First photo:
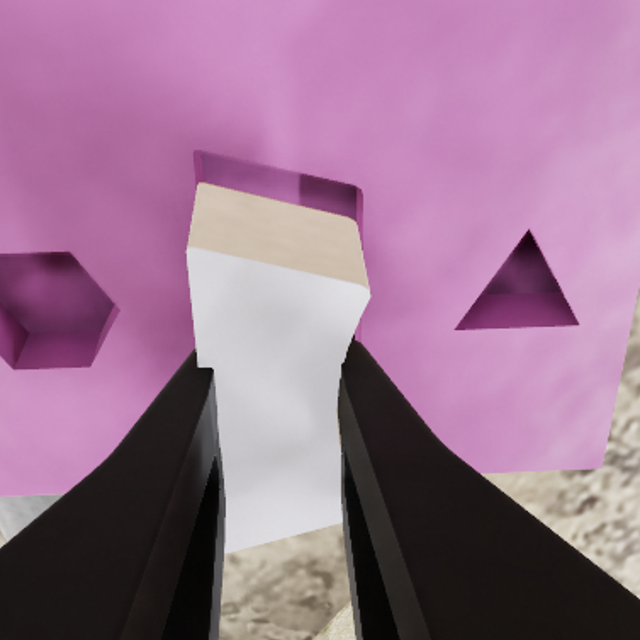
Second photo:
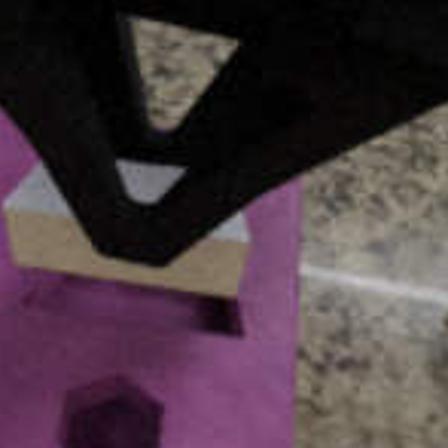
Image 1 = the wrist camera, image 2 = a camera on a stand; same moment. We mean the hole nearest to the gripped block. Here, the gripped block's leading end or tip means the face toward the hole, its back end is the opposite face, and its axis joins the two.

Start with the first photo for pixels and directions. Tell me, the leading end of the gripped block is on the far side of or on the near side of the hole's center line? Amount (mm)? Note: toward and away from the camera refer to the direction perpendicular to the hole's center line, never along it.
Near side, 2.1 mm

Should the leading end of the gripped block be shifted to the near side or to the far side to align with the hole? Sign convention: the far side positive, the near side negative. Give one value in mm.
2.1

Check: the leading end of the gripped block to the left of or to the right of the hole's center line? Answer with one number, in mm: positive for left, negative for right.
0.2

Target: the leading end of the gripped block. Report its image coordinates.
x=284, y=336

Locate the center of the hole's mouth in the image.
x=284, y=304

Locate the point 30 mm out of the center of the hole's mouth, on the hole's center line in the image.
x=288, y=427

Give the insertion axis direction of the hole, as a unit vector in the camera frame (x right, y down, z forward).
[-0.07, -0.52, 0.85]

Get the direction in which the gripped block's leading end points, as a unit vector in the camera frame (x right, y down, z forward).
[-0.07, -0.52, 0.85]

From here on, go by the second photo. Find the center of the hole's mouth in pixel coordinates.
x=140, y=278

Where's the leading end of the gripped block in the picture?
x=132, y=244

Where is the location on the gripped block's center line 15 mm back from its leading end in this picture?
x=133, y=195

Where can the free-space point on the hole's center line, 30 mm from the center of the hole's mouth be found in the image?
x=143, y=186

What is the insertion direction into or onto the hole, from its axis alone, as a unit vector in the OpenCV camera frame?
[-0.14, 0.56, 0.82]

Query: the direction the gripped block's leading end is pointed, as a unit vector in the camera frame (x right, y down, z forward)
[-0.15, 0.56, 0.82]

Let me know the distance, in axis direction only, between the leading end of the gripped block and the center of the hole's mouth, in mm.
12.2 mm

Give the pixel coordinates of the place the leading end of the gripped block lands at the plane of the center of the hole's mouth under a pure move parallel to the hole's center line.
x=131, y=278

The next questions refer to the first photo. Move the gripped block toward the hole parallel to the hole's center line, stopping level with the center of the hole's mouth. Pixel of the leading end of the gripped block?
x=283, y=292

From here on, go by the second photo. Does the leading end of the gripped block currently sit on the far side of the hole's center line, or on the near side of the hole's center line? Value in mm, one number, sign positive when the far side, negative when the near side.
0.2
